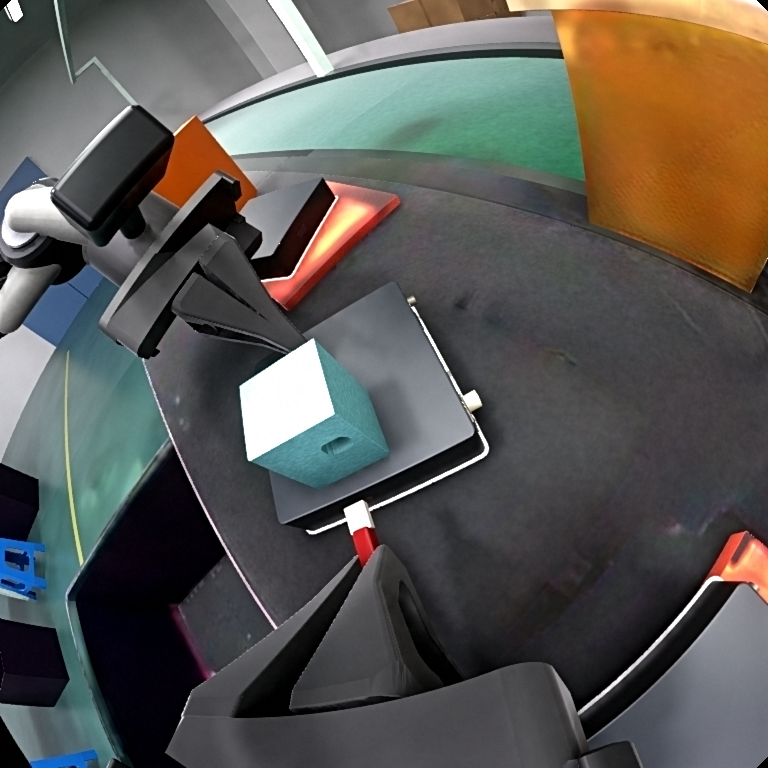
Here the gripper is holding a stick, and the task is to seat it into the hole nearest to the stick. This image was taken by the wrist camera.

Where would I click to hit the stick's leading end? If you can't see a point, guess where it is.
[355, 505]
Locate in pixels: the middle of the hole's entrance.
[337, 446]
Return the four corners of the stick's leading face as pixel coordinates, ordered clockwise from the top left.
[343, 508], [362, 499], [367, 502], [348, 511]
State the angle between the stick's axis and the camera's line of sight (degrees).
67
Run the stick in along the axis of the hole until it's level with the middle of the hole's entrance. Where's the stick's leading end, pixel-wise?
[338, 450]
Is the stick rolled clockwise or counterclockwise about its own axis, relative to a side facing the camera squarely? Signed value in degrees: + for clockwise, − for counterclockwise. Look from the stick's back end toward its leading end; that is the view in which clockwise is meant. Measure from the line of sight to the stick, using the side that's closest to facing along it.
-24
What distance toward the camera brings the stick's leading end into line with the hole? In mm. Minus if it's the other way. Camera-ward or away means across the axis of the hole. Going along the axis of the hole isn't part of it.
4
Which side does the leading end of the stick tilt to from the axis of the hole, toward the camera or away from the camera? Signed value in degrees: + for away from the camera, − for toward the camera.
5
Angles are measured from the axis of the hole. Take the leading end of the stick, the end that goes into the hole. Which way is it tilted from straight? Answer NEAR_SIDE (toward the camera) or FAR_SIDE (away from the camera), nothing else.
FAR_SIDE
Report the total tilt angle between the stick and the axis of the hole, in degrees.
5
